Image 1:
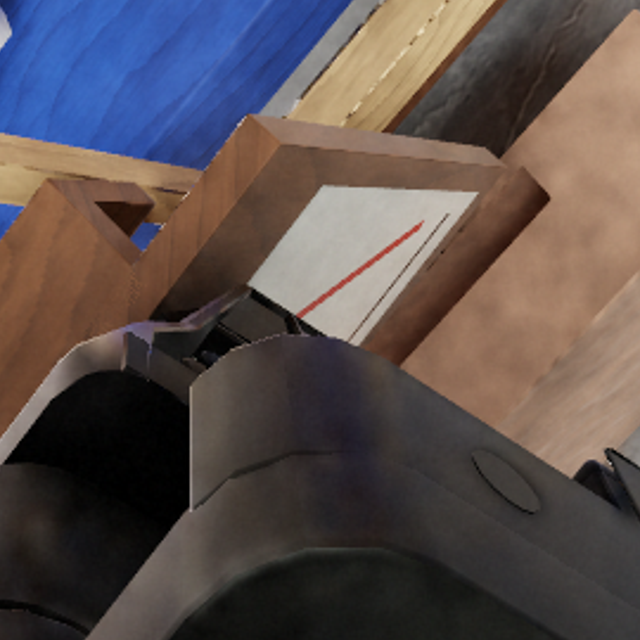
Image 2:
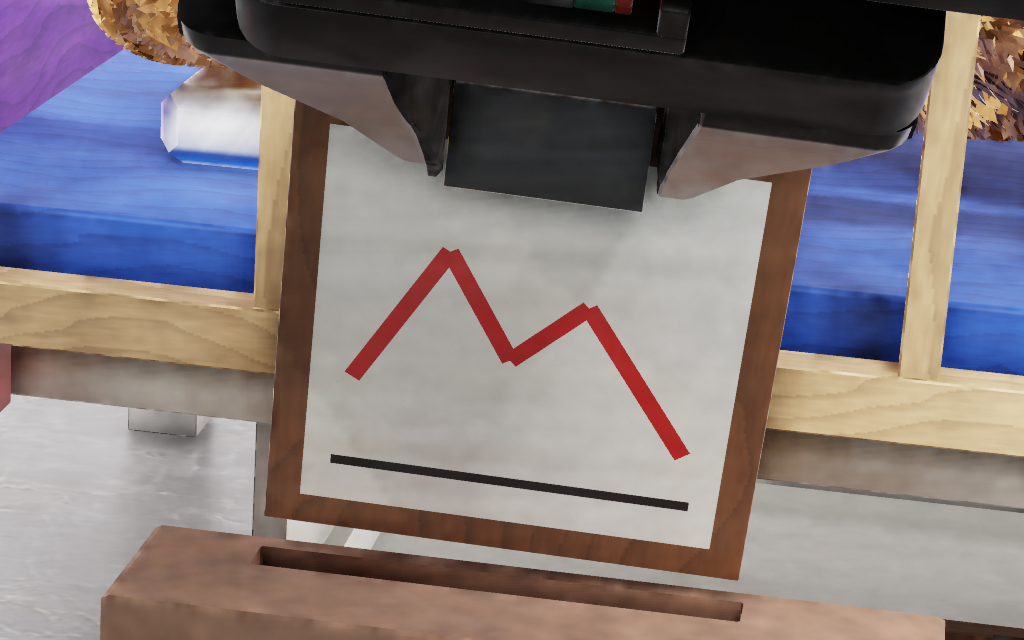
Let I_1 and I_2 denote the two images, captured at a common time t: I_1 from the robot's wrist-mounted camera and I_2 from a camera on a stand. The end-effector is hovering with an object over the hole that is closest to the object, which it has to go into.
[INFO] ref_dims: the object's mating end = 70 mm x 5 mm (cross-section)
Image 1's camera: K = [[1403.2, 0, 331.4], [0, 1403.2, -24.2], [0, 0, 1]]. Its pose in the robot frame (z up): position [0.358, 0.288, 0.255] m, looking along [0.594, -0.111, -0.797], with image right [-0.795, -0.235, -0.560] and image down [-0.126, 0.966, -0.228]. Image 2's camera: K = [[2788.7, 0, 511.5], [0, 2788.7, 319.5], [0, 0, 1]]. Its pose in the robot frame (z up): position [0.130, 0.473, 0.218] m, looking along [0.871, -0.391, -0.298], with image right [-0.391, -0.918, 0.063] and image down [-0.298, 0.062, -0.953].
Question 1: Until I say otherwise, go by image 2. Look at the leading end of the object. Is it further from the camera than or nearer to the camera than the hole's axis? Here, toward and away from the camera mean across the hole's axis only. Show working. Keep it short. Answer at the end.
Image 2: leading end at (502, 540), hole at (495, 583)
Image 1: leading end at (359, 331), hole at (388, 346)
Let g be the gap along the axis, d the offset away from image 2's camera, and s the offset to the right in image 2
s ≈ 0.5 mm
In image 2 it looks 6.4 mm out along the axis: 0.92 g + 0.39 d = 6.4
In image 1 it looks -2.1 mm across the axis (down is positive): -0.62 d - 0.78 s = -2.1
Solving: g = 5.8 mm, d = 2.8 mm
So: Further
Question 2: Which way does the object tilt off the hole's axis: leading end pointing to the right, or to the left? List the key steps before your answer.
Leading end at (502, 540)
50 mm back along its center line: (539, 242)
If it were straight, that would be at (523, 211)
The difference has a component of 17.5 px to the right
At about 7.16 px/mm, that's 17.5 / 7.16 = 2.4 mm
Its rear end leans asin(2.4 / 50) = 3° that way, so its leading end points to the left
So: Left
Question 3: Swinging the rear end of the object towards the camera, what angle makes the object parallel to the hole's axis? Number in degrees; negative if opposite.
-12
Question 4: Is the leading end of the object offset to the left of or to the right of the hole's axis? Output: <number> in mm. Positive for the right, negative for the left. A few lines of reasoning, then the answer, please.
Leading end at (502, 540), hole at (495, 583)
Gap along the axis ≈ 5.7 mm
Pushed straight in, it lands at (499, 576)
Its miss has a component of 3.4 px to the right
Scale that way ≈ 6.8 px/mm
Offset = 3.4 / 6.8 = 0.5 mm
So: +0.5
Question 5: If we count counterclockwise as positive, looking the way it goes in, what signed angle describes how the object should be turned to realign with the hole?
-5°
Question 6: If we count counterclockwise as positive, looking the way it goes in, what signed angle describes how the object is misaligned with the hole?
5°
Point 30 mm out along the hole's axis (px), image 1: (276, 342)
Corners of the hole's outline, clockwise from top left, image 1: (522, 165), (552, 198), (261, 518), (238, 481)
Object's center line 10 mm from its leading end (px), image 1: (334, 336)
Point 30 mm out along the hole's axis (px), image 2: (508, 389)
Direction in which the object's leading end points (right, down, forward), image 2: [-0.11, 0.86, 0.50]
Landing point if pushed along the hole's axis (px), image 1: (378, 332)
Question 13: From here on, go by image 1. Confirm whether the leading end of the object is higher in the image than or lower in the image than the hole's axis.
Higher
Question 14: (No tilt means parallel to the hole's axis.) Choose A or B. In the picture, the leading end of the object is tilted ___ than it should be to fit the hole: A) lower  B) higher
B
